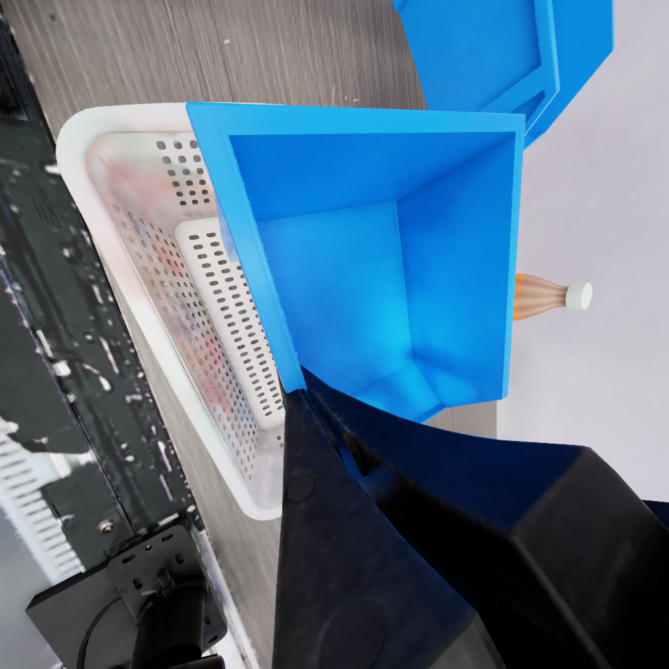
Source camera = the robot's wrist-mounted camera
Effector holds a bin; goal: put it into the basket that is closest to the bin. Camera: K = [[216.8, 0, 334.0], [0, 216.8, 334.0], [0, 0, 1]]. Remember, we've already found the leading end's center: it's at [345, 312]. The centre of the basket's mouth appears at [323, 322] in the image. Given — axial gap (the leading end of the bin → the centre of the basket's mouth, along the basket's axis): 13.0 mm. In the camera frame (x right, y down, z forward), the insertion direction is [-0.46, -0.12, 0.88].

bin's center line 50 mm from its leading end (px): [376, 320]
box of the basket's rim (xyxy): [53, 127, 431, 522]
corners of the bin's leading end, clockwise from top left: [216, 225], [401, 198], [417, 360], [289, 425]
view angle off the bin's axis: 30°
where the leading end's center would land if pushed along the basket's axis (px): [339, 311]

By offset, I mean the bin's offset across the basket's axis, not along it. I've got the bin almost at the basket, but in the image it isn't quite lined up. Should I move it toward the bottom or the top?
bottom

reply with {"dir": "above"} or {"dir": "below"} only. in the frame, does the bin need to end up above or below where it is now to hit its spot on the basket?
{"dir": "below"}

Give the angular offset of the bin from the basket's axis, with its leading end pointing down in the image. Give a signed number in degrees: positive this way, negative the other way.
-6

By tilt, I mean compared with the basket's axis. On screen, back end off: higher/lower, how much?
Lower, 6°

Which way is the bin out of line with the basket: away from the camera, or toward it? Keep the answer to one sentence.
It is out of line away from the camera.

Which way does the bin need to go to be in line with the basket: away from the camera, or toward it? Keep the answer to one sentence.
It needs to go toward the camera.

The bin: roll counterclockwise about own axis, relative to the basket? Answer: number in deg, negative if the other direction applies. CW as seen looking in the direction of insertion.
-1
